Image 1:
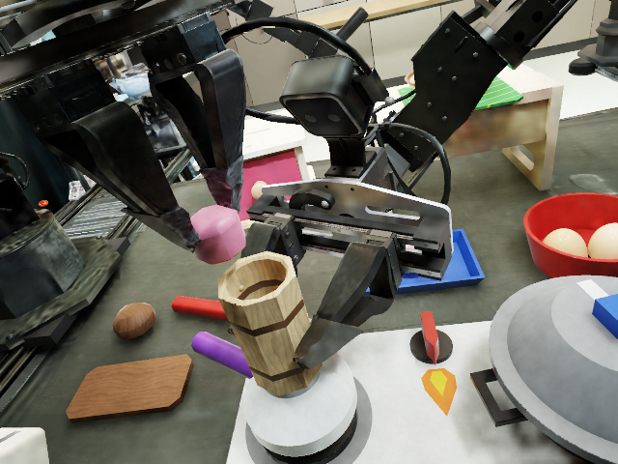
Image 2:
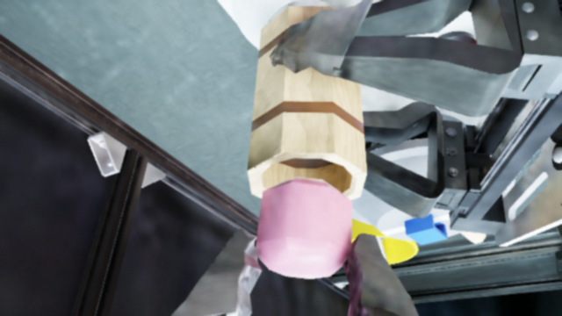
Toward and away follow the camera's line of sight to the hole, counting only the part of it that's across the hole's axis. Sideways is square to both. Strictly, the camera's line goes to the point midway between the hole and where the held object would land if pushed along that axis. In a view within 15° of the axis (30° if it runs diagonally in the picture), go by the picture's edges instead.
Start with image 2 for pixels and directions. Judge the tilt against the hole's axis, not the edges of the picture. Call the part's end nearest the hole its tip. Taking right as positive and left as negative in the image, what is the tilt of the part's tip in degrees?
3.5°
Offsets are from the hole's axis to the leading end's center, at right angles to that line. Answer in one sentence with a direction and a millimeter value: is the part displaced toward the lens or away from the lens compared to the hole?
It is displaced 18.4 mm toward the lens.
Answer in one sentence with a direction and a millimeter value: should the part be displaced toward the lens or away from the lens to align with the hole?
It should be displaced 18.4 mm away from the lens.
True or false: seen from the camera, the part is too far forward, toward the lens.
True
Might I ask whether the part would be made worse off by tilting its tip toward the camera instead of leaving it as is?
Yes
